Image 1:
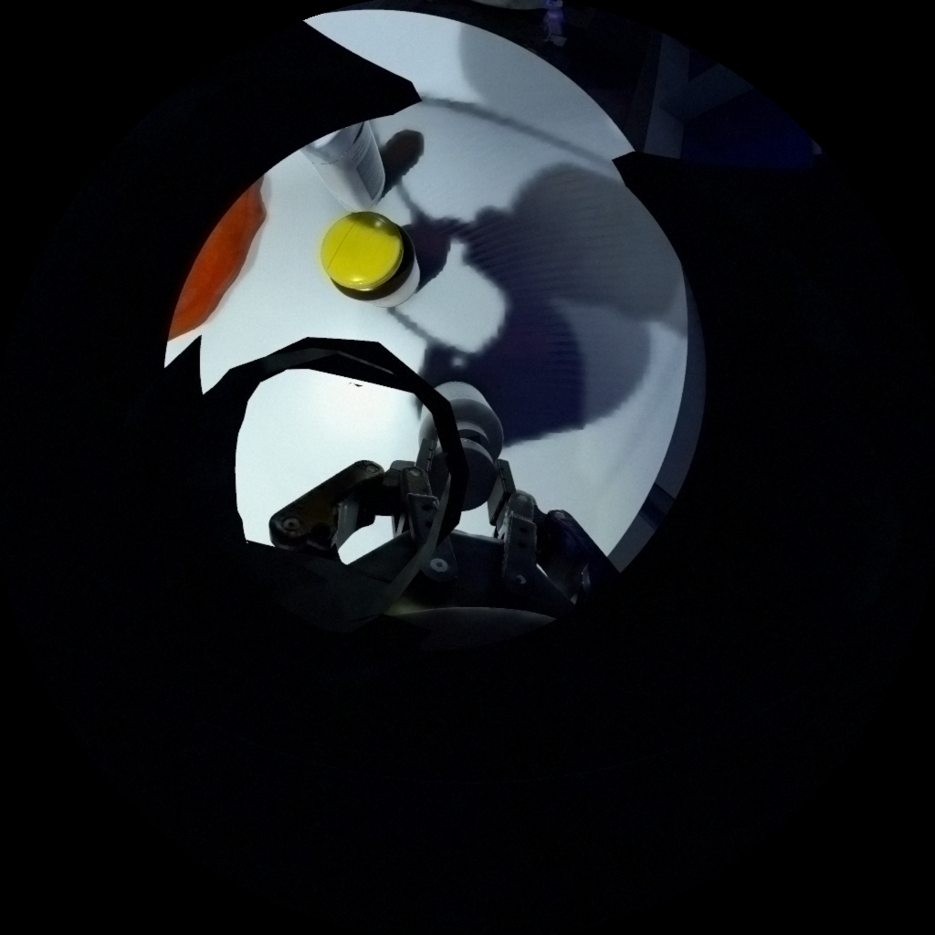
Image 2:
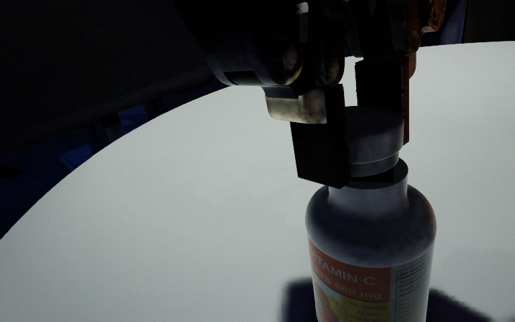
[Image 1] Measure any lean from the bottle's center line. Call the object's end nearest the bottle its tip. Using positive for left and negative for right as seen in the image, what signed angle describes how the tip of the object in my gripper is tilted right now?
-3.4°
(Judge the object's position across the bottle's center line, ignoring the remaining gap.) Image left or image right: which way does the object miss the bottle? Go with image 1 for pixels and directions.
Image left
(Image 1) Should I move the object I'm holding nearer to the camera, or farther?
I should move it nearer.
